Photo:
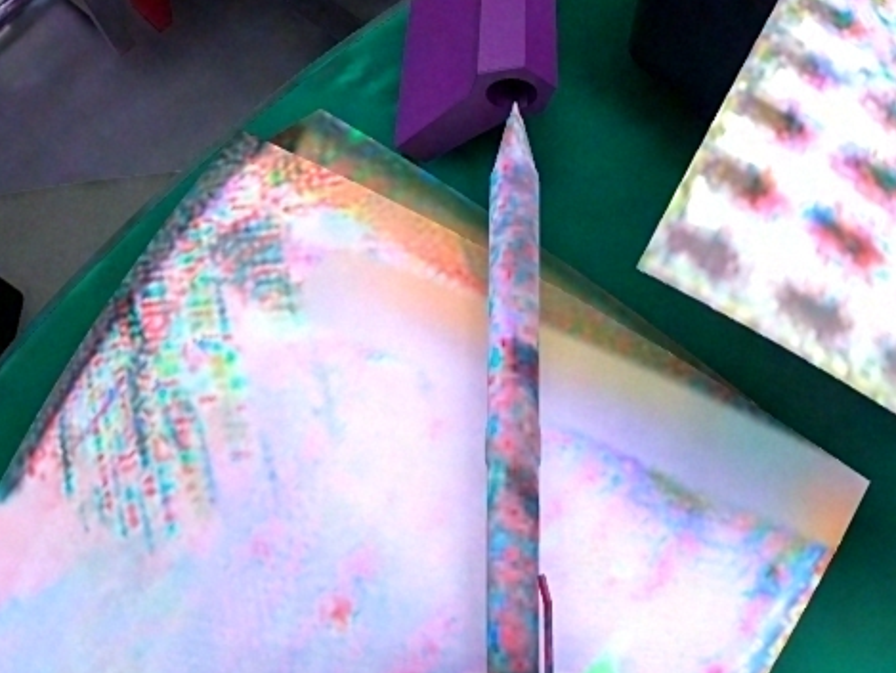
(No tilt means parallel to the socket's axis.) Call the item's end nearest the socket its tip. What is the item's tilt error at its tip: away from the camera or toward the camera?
The tip is off by 4.0° toward the camera.
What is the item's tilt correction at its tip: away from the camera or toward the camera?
The tip needs 4.0° away from the camera.
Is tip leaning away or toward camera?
toward
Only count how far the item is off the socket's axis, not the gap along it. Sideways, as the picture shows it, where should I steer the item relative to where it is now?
Further left
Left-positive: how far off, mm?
-0.7 mm
